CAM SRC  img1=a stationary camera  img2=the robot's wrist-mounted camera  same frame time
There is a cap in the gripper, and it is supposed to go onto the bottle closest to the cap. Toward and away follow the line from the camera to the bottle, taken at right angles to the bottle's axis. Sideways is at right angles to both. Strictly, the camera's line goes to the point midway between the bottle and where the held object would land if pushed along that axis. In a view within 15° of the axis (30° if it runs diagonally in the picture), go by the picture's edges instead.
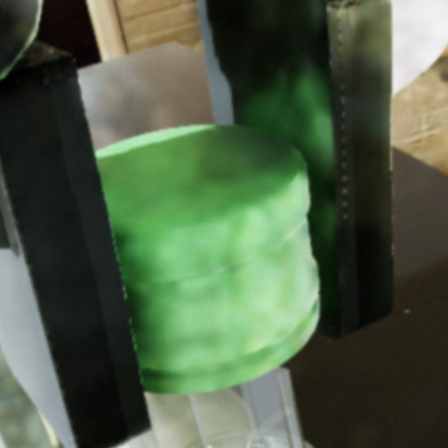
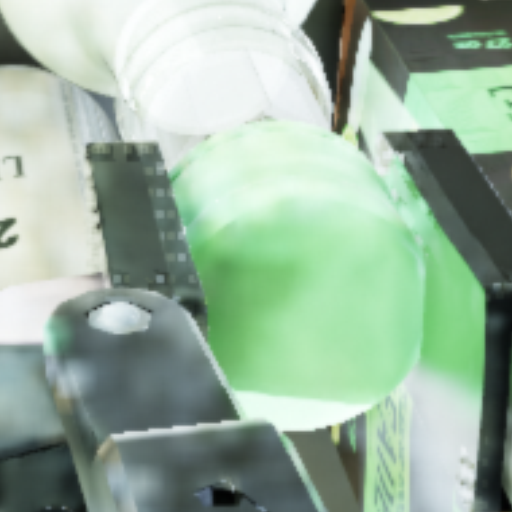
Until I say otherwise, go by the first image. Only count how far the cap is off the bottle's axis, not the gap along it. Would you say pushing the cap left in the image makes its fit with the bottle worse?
No
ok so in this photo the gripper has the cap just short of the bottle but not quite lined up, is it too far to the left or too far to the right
too far to the right
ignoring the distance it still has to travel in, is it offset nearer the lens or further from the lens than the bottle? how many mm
nearer the lens, 1.1 mm
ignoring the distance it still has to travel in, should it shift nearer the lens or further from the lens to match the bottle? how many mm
further from the lens, 1.1 mm
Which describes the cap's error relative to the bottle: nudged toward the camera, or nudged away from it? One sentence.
It's nudged toward the camera.
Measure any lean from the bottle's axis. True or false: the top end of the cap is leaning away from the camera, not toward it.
False
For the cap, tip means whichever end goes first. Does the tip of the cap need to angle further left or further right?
Further right
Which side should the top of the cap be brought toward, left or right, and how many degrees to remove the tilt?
Left, 4°
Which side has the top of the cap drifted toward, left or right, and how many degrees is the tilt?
Right, 4°
